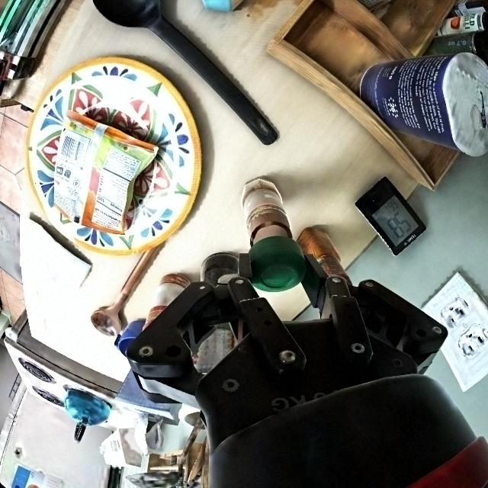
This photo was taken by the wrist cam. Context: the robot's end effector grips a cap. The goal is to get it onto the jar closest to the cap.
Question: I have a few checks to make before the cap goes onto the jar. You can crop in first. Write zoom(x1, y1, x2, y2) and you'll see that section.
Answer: zoom(230, 200, 330, 300)
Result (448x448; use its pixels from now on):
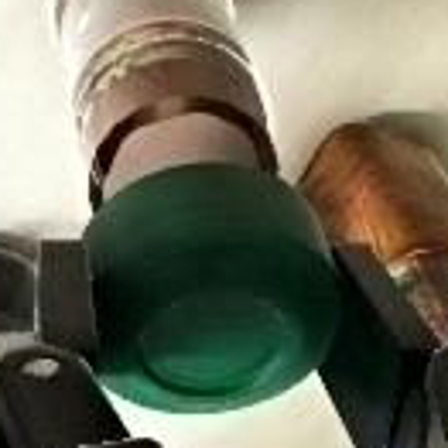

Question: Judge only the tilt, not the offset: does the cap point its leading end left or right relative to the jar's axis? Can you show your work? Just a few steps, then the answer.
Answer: Leading end at (200, 258)
10 mm back along its center line: (207, 303)
If it were straight, that would be at (209, 296)
The difference has a component of 3.7 px left
At about 6.49 px/mm, that's 3.7 / 6.49 = 0.6 mm
Its back end leans asin(0.6 / 10) = 3° that way, so its leading end points right
Final answer: right

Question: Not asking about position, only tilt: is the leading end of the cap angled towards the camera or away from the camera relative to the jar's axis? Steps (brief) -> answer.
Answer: If it were straight, the cap would be seen about 36° from end-on
It's seen about 44° from end-on
Its back end leans 44 - 36 = 8° away from the camera, so its leading end points towards the camera
Final answer: towards
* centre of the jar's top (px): (183, 185)
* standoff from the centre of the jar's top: 26.2 mm
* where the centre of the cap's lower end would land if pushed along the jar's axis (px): (179, 176)
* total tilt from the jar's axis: 9 degrees
